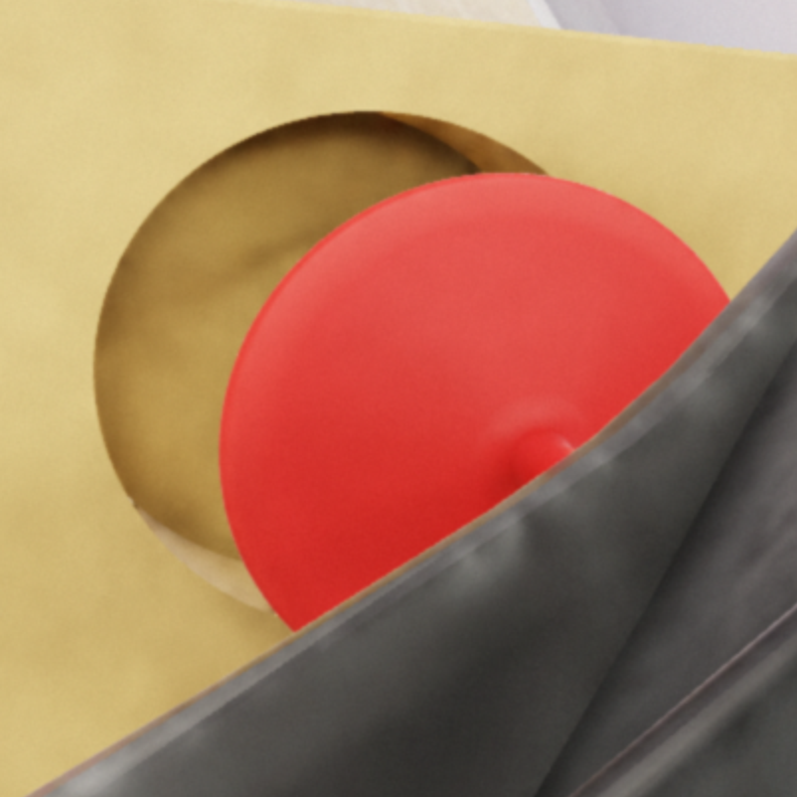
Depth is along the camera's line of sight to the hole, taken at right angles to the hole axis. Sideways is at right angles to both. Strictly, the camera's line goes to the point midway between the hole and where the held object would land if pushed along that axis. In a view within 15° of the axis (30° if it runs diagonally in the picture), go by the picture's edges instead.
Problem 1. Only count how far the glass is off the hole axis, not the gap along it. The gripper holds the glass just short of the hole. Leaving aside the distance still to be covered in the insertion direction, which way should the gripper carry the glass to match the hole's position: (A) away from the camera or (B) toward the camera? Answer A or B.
B

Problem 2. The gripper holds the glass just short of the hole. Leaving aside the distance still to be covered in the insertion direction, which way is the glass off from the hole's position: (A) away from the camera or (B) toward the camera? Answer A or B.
A
